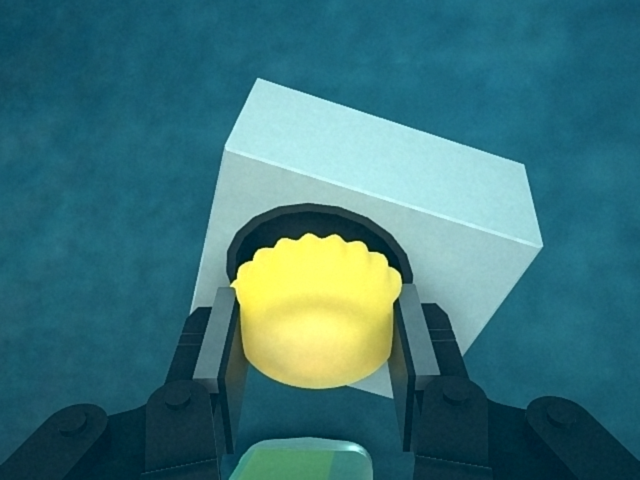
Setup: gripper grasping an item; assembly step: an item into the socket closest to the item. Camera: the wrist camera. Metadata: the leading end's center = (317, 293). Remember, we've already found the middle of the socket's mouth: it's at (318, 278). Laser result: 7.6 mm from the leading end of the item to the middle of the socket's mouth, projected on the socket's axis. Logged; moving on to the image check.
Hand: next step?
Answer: Swing the item's rear end 7 degrees left, pivoting on its leading end. Move the item 0.6 mm left and 2.1 mm to the far side. Then push it straight in.

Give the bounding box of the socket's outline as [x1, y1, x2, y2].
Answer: [235, 210, 403, 335]

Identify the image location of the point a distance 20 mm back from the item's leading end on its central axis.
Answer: (317, 351)

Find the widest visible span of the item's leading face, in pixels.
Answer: 165 px

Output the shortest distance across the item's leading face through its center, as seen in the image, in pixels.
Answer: 116 px

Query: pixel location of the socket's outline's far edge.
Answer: (307, 333)

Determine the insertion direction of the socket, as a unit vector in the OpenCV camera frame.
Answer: [0.13, -0.64, 0.76]

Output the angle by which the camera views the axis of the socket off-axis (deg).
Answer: 45 degrees

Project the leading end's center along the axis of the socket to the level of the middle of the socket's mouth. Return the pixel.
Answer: (321, 274)
